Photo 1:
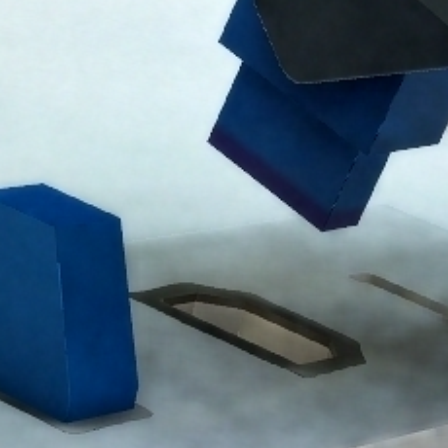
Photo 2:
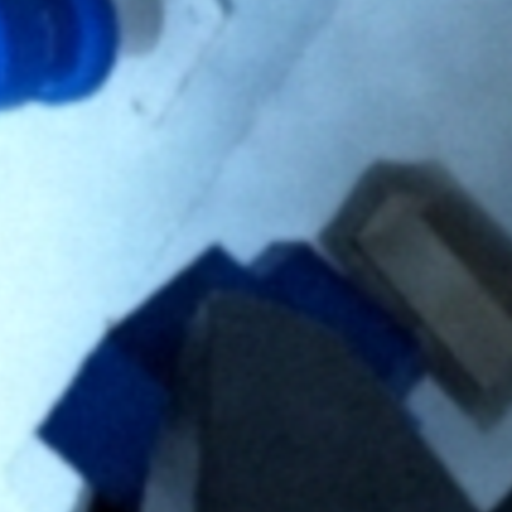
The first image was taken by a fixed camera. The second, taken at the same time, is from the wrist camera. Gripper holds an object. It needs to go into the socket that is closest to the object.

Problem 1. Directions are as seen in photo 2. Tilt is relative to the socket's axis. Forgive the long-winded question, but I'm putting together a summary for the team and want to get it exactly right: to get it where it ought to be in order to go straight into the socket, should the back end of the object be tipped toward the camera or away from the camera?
Away
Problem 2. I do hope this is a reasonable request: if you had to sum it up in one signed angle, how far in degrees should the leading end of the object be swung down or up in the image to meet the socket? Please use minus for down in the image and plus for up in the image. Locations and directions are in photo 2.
-14°
